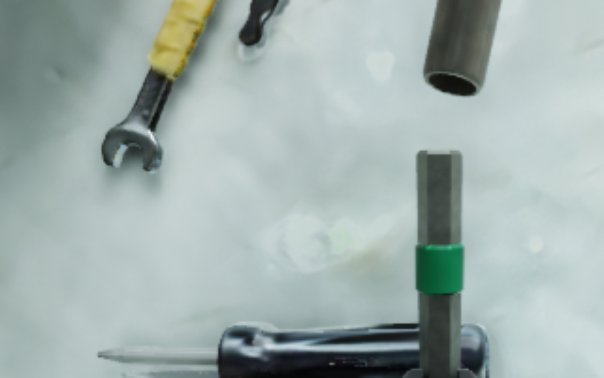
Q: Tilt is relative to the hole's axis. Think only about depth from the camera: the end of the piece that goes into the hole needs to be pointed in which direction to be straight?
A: Away from the camera

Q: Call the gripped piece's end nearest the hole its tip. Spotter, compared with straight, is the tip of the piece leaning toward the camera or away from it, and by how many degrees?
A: Toward the camera, 10.0°

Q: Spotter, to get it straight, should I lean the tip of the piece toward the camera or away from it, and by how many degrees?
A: Away from the camera, 10.0°

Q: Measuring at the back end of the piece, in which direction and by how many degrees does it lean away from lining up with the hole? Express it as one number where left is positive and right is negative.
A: -12.4°

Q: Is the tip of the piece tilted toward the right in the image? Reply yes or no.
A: no
